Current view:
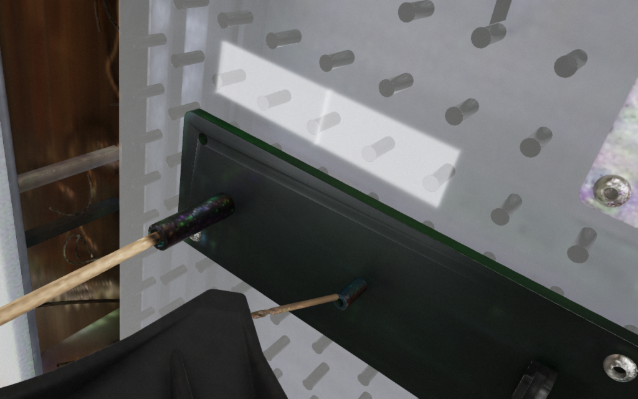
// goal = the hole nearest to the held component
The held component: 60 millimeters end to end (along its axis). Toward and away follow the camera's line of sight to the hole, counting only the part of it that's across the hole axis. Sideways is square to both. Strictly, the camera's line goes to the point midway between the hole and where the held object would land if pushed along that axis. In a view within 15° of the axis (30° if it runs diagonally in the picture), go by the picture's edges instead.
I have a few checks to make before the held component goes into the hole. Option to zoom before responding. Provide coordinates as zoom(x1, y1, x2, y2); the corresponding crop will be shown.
zoom(260, 270, 370, 380)
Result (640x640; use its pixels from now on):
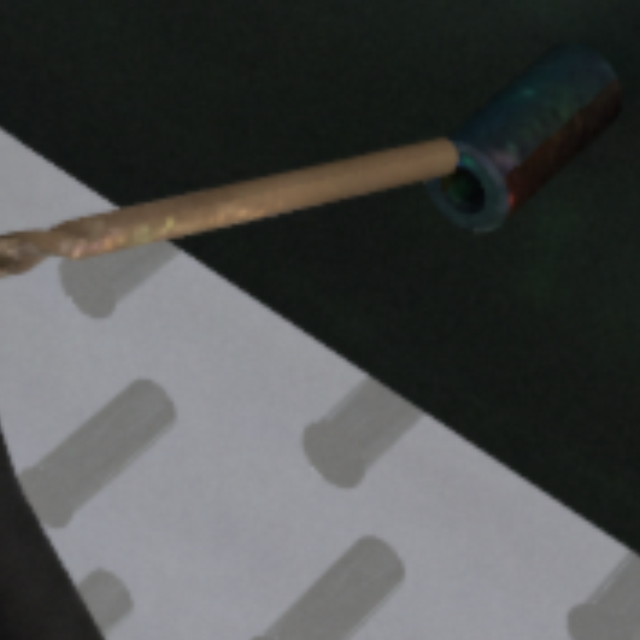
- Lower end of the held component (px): x=447, y=155
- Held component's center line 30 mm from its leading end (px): x=71, y=241
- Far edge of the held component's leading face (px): x=436, y=164
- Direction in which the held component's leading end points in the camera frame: [0.72, -0.04, 0.69]
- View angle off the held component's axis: 46°
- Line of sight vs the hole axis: 46°
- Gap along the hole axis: 2 mm
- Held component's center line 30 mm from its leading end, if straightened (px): x=150, y=410
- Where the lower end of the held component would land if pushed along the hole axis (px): x=462, y=142
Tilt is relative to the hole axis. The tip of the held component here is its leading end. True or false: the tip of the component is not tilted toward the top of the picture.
True
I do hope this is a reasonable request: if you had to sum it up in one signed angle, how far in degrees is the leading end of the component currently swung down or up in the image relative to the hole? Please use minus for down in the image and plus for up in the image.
-19°
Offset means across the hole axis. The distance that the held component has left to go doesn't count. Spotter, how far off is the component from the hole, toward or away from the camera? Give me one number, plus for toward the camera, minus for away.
+3 mm
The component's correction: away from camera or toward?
Away from the camera.
